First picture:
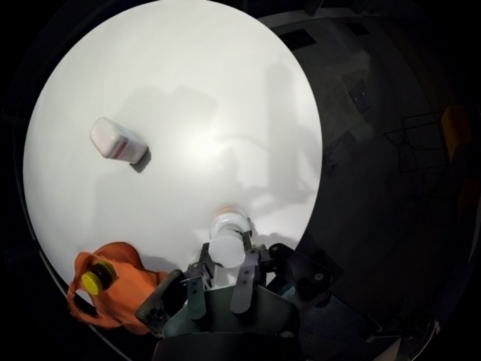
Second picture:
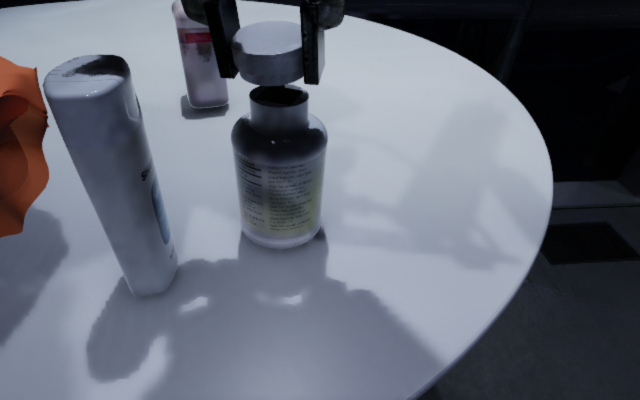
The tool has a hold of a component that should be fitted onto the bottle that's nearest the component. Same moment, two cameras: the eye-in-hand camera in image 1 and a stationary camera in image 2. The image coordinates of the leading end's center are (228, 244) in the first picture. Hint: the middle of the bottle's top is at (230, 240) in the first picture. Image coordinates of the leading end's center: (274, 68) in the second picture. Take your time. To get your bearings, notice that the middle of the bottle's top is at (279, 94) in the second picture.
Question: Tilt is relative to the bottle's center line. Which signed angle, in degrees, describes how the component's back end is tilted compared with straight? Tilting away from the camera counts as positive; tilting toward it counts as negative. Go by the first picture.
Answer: +9°
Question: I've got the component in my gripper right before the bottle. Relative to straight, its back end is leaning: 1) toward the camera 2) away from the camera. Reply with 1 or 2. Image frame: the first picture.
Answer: 2
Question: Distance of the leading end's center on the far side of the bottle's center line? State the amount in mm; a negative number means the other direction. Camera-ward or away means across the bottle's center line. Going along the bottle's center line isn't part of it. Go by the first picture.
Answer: -0.3
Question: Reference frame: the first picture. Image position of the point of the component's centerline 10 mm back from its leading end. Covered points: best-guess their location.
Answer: (228, 249)
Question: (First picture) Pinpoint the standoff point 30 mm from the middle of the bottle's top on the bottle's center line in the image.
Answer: (231, 251)
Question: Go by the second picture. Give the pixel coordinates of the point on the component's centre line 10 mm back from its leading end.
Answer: (272, 49)
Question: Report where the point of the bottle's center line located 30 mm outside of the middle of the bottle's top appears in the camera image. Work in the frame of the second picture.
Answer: (278, 36)
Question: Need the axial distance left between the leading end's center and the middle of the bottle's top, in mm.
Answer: 13.8 mm
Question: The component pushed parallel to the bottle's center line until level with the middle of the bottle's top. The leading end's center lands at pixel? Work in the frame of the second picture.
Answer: (274, 93)
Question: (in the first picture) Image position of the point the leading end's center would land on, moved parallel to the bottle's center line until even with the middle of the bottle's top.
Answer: (228, 240)
